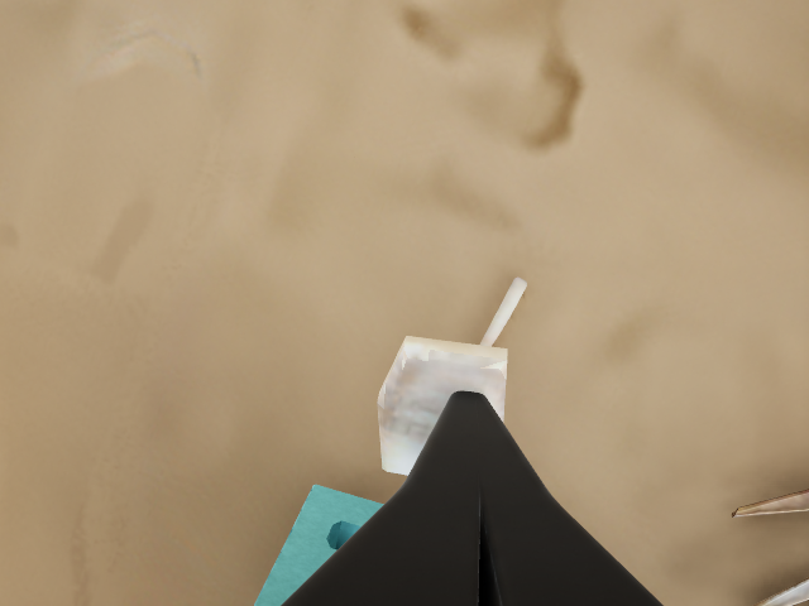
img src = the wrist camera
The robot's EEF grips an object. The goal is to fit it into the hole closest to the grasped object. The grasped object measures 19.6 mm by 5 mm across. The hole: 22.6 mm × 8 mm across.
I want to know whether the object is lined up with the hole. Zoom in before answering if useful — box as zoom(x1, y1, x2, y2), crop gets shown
zoom(120, 126, 600, 606)
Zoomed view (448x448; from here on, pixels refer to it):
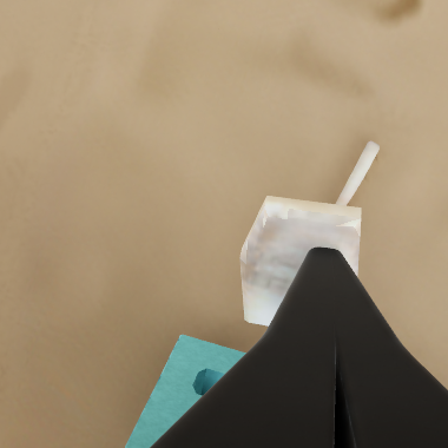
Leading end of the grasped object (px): [281, 323]
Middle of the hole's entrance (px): [247, 394]
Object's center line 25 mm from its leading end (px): [315, 212]
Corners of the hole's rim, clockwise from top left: [200, 366], [303, 397], [298, 424], [189, 391]
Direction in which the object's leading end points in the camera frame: [-0.19, 0.81, 0.56]
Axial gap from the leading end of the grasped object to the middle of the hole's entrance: 26.8 mm
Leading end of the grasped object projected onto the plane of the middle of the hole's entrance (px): [251, 436]
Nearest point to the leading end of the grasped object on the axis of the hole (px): [275, 286]
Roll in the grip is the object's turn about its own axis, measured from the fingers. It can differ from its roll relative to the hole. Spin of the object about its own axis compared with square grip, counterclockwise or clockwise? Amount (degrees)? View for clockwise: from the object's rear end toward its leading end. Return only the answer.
Clockwise, 3°
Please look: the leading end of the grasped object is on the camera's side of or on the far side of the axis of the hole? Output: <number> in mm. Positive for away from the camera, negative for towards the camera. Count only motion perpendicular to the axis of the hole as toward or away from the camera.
-10.5
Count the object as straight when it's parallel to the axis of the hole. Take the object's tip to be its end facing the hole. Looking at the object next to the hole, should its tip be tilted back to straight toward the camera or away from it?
Its tip should be tilted back toward the camera.
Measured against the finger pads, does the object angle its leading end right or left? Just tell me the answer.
Left
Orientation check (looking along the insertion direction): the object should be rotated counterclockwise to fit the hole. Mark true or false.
False
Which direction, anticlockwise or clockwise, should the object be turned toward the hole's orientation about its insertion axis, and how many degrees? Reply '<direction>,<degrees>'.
clockwise,5
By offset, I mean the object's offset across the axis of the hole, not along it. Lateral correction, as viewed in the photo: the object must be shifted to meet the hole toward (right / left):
Left
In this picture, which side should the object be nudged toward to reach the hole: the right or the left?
It should be nudged toward the left.
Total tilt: 11°
